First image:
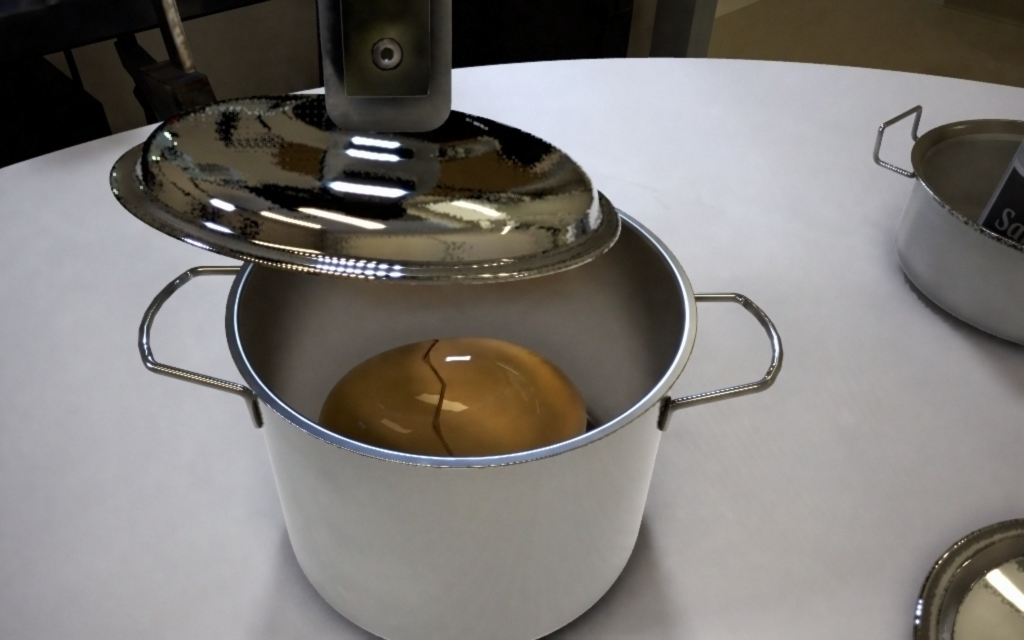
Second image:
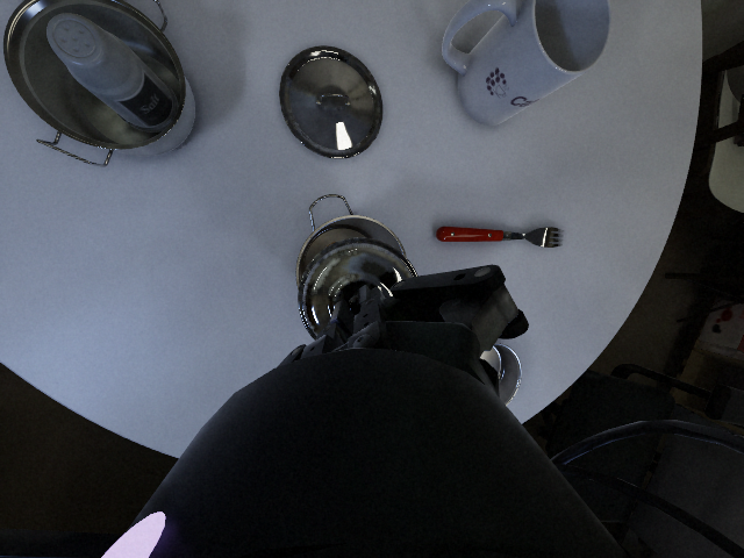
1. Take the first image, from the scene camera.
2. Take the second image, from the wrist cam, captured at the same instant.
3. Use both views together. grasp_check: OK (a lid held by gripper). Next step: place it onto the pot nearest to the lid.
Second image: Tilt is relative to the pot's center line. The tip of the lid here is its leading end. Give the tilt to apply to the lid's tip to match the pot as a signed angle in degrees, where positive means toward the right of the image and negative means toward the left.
-16°

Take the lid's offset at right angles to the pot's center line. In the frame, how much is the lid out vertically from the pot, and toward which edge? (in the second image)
18.4 mm, toward the bottom edge

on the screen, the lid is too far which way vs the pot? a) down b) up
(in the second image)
a
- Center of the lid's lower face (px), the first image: x=380, y=184
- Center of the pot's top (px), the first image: x=465, y=286
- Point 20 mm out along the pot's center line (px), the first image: x=464, y=203
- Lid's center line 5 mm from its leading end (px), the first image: x=382, y=159
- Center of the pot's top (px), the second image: x=355, y=273
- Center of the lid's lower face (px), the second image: x=360, y=300
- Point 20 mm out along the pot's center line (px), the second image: x=360, y=276
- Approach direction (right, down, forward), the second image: [-0.26, -0.14, 0.96]
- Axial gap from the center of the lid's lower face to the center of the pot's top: 19.1 mm
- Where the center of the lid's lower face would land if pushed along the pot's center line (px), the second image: x=355, y=295
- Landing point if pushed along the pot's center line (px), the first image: x=387, y=263

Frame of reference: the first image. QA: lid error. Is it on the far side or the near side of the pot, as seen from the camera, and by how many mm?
Far side, 9.2 mm

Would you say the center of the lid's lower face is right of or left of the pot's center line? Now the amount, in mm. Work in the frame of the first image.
15.9 mm left

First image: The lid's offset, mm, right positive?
-15.9 mm
